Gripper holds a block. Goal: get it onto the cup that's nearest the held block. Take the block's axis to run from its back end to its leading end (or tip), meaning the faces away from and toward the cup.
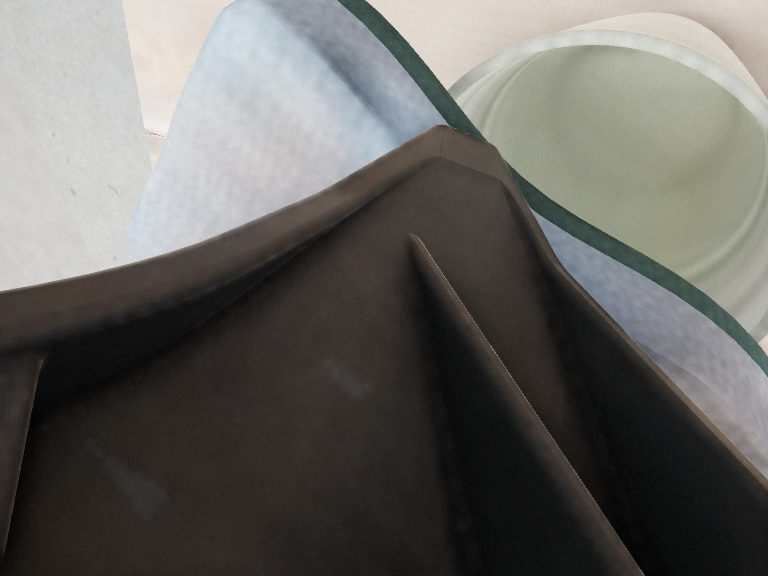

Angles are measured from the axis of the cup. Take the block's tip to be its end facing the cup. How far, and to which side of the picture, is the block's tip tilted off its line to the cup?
2° to the left

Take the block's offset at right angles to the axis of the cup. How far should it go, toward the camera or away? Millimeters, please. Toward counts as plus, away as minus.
+16.9 mm

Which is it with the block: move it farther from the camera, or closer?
Move it closer to the camera, 16.9 mm.

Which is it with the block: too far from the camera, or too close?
Too far from the camera, 16.9 mm.

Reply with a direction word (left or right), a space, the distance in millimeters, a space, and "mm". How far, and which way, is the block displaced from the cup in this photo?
left 16.3 mm

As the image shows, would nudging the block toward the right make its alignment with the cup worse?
No
